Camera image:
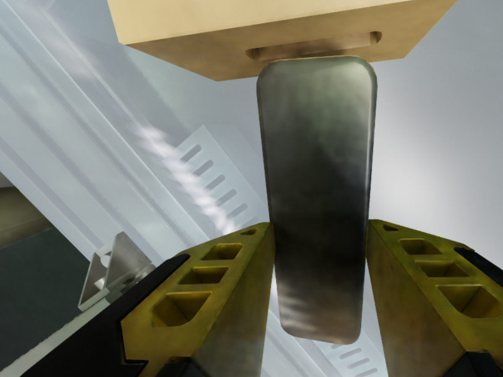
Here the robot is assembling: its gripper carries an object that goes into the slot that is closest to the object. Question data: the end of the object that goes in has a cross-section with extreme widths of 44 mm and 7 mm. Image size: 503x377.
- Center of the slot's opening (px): (312, 47)
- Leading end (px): (313, 57)
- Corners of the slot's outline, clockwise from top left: (240, 50), (385, 29), (378, 44), (253, 61)
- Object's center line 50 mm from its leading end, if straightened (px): (324, 195)
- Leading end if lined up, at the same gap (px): (313, 62)
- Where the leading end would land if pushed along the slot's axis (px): (312, 41)
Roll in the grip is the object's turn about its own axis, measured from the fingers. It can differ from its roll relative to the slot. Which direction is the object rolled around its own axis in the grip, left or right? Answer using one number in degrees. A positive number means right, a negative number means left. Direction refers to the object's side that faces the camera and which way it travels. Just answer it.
-11.3
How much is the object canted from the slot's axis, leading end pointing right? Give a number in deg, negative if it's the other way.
+3.9
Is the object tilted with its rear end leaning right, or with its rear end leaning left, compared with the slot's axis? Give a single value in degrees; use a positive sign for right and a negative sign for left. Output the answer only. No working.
-3.9
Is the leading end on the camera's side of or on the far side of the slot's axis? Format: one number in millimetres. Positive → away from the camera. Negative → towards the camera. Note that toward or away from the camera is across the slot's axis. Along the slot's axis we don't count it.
-5
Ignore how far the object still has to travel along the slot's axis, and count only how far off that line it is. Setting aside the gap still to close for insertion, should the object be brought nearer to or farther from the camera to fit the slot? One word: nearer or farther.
farther
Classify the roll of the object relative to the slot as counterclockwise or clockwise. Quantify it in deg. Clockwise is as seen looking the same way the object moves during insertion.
Counterclockwise, 4.7°
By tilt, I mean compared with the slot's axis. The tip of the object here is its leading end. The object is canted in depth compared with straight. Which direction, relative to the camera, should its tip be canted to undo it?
Away from the camera
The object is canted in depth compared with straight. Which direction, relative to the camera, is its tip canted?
Toward the camera
